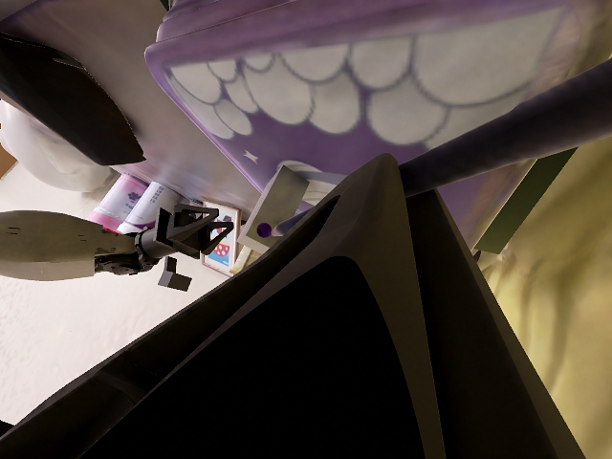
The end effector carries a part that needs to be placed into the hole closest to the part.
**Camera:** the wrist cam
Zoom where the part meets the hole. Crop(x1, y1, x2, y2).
crop(230, 180, 330, 280)
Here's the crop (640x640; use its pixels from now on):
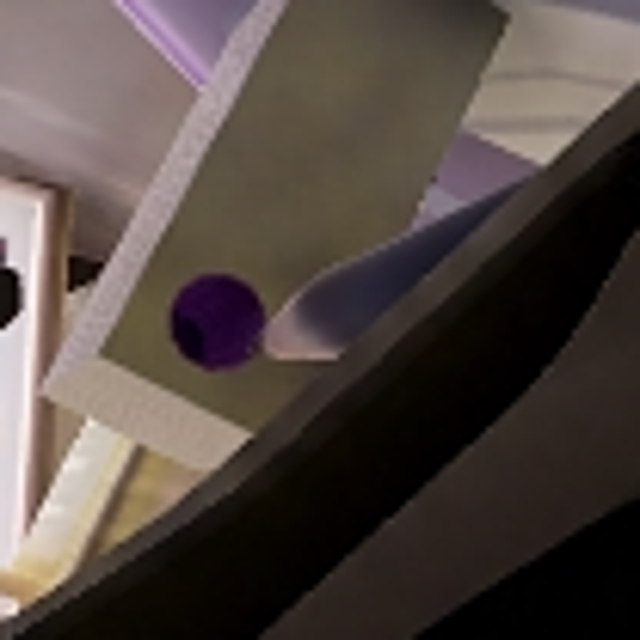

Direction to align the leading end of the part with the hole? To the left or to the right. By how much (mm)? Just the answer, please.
Left, 3 mm

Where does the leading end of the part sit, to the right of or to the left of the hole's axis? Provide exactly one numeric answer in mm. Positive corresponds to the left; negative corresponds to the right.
-3

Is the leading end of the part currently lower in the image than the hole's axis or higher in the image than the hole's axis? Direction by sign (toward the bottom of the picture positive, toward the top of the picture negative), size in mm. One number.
+3

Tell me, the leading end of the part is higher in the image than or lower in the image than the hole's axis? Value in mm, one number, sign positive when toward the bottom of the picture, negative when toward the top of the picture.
+3

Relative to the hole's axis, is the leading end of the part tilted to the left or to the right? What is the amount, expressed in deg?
Left, 3°

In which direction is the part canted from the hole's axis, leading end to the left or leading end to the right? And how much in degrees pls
Left, 3°

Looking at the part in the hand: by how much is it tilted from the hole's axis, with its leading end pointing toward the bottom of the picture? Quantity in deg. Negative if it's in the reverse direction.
+1

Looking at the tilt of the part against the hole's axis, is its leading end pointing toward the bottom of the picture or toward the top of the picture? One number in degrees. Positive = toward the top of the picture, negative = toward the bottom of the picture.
-1
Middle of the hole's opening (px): (218, 321)
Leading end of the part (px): (253, 349)
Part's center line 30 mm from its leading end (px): (378, 299)
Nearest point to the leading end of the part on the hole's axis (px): (223, 319)
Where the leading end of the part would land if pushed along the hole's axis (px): (248, 351)
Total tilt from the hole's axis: 3°
